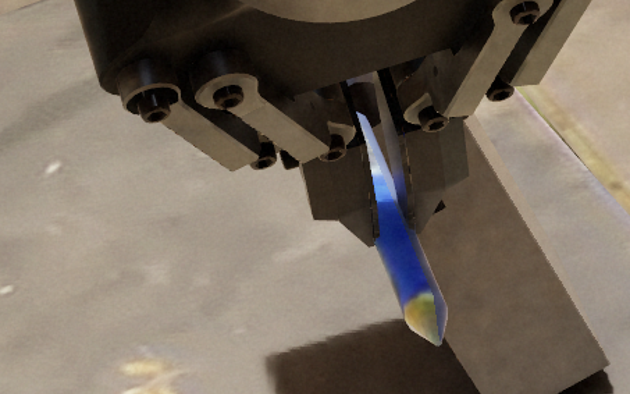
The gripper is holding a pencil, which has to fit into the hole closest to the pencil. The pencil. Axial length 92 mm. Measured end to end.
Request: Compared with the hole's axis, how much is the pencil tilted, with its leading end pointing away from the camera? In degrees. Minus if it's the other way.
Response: 4.8
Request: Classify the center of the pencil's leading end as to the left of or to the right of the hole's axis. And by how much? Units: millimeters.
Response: 3.8 mm left
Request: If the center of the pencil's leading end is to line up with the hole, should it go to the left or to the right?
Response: Right
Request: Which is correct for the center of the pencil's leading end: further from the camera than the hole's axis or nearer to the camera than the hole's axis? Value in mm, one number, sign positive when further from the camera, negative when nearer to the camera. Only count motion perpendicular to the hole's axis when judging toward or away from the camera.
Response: 2.7
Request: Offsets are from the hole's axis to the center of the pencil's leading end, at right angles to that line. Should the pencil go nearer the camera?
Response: Yes
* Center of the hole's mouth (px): (360, 106)
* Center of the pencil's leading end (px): (350, 128)
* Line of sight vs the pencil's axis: 28.2°
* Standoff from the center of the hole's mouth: 2.1 mm
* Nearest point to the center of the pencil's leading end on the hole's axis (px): (362, 111)
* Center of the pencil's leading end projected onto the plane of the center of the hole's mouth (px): (348, 123)
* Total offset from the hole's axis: 4.7 mm
